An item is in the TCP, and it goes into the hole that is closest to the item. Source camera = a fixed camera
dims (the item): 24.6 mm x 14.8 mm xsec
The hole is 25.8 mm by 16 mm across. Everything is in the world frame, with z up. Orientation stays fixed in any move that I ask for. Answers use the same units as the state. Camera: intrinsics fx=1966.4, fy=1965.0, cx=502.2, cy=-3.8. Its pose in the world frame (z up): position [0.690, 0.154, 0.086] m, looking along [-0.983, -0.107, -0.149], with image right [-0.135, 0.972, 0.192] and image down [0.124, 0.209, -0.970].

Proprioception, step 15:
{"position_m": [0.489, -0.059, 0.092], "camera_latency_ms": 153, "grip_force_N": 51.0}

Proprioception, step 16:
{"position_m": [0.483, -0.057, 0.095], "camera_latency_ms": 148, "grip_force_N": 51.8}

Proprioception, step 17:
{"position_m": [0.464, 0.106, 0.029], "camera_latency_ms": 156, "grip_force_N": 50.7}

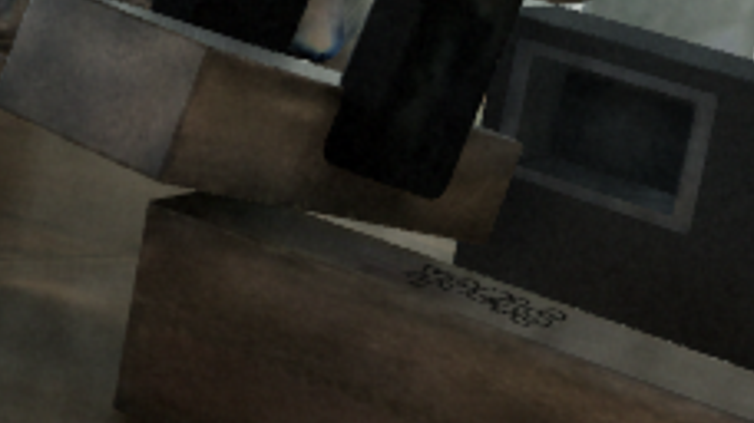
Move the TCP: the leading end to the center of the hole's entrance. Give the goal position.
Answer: [0.460, 0.128, 0.038]
